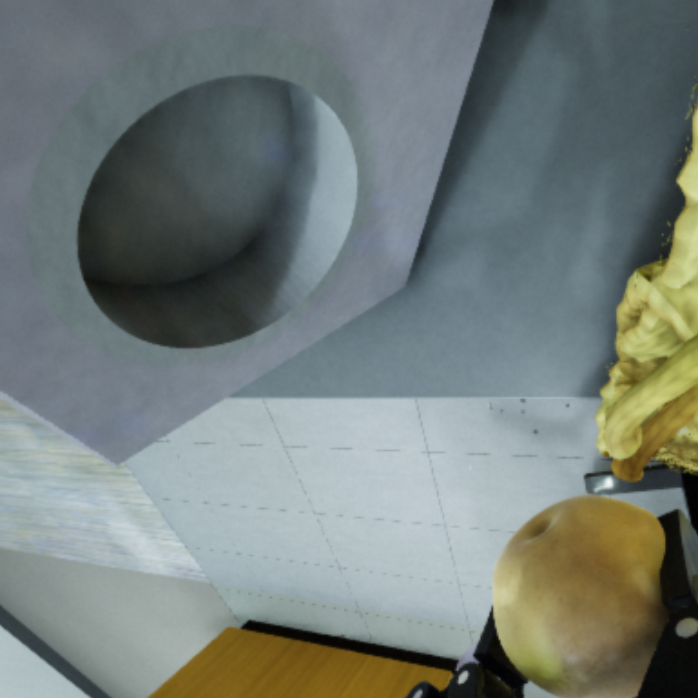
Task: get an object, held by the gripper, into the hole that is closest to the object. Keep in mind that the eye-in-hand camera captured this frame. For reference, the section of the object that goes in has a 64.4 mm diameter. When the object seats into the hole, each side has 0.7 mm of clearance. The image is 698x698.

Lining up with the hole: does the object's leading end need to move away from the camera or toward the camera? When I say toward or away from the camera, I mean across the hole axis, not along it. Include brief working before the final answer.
Leading end at [535, 526], hole at [249, 242]
Gap along the axis ≈ 99.4 mm
Pushed straight in, it lands at [270, 257]
Its miss has a component of 24.5 px away from the camera
Scale that way ≈ 2.98 px/mm
Offset = 24.5 / 2.98 = 8.2 mm
=> toward
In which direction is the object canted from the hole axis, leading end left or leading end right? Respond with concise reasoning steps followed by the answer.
Leading end at [535, 526]
50 mm back along its center line: [619, 632]
If it were straight, that would be at [631, 622]
The difference has a component of 15.0 px left
At about 2.83 px/mm, that's 15.0 / 2.83 = 5.3 mm
Its rear end leans asin(5.3 / 50) = 6° that way, so its leading end points right
=> right
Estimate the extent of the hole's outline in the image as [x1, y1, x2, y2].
[78, 76, 357, 348]
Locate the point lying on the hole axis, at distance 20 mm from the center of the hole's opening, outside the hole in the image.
[320, 314]
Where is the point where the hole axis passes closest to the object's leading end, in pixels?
[539, 534]
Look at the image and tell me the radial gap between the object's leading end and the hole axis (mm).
8.3 mm
